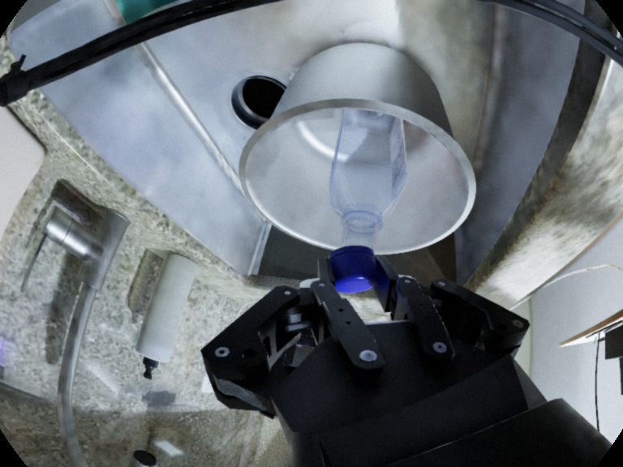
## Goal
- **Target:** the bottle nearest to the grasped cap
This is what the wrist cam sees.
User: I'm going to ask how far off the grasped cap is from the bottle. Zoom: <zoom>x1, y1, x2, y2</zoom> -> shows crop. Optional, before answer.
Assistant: <zoom>310, 210, 410, 310</zoom>
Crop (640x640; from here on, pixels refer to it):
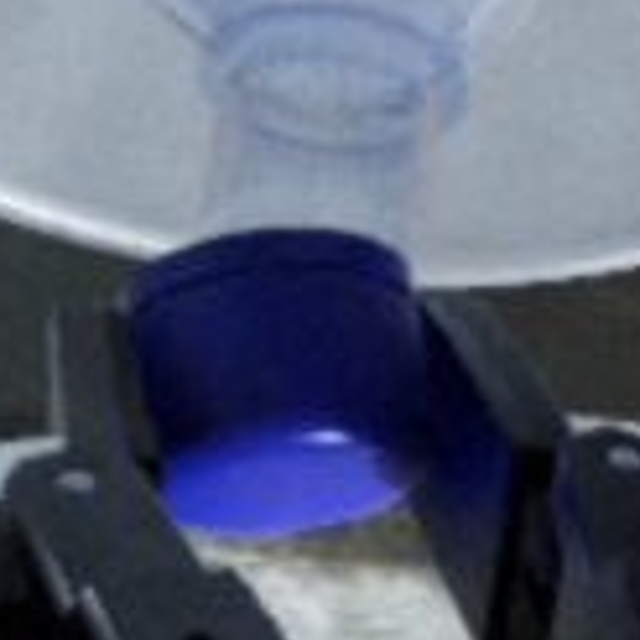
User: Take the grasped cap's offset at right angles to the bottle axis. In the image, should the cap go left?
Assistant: No
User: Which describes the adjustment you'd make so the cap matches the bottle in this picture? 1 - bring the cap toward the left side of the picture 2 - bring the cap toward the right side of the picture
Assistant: 2
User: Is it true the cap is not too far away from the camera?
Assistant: Yes
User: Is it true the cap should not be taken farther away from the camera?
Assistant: No
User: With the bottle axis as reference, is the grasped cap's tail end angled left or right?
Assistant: right
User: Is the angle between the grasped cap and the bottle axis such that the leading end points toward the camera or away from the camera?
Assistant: away
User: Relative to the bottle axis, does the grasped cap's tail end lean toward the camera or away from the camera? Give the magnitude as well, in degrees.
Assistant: toward, 2 deg
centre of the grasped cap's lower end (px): [265, 297]
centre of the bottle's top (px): [314, 241]
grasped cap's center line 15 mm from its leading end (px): [279, 430]
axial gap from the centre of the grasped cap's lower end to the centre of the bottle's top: 9.3 mm
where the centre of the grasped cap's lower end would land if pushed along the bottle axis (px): [275, 219]
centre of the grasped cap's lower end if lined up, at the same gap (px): [305, 319]
